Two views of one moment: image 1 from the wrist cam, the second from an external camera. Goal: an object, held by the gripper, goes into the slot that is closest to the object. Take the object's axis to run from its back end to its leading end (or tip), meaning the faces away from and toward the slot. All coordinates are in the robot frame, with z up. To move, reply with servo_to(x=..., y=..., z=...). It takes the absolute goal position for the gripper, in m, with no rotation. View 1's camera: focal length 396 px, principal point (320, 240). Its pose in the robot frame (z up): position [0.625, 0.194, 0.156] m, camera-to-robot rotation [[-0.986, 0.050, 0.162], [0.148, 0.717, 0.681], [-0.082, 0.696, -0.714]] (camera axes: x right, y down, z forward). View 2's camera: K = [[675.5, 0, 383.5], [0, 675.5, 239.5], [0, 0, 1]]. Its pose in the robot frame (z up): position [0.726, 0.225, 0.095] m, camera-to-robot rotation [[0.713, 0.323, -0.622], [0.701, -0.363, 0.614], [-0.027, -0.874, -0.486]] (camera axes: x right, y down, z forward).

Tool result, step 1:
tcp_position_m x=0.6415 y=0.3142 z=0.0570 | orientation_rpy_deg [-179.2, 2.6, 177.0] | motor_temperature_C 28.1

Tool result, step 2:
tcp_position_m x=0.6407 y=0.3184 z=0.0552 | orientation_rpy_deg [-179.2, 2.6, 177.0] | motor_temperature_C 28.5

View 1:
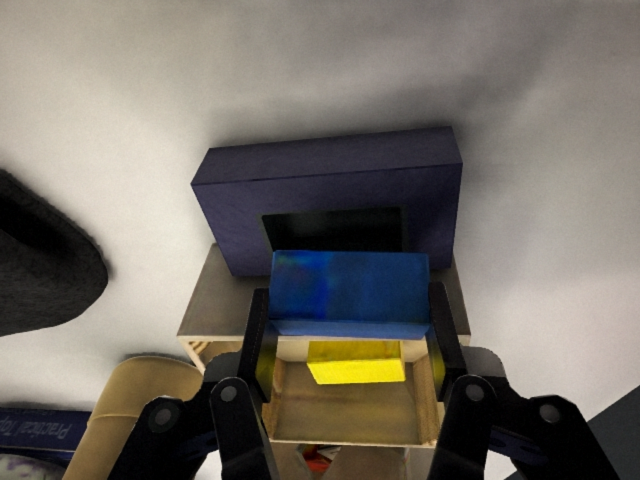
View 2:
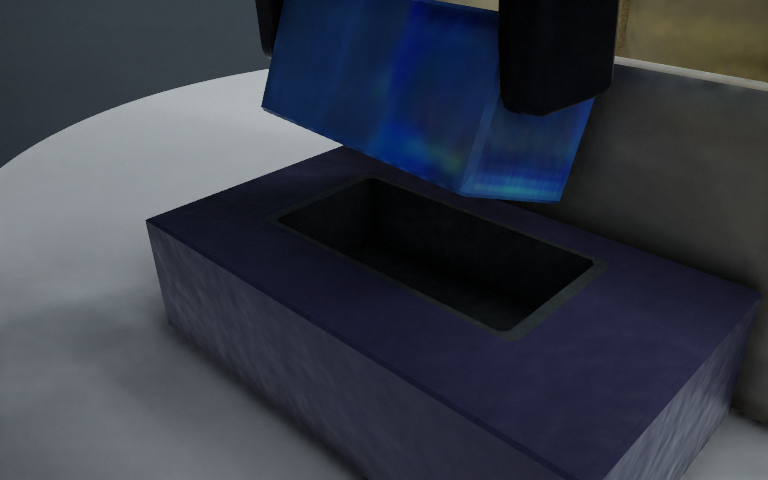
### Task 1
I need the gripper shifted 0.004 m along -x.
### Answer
servo_to(x=0.6367, y=0.3184, z=0.0552)

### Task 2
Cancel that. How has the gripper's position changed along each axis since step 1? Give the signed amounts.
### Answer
x=-0.0008 y=0.0042 z=-0.0018

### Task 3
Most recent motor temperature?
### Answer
28.5 C

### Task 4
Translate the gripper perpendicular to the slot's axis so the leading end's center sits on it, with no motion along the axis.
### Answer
servo_to(x=0.6485, y=0.3173, z=0.0552)
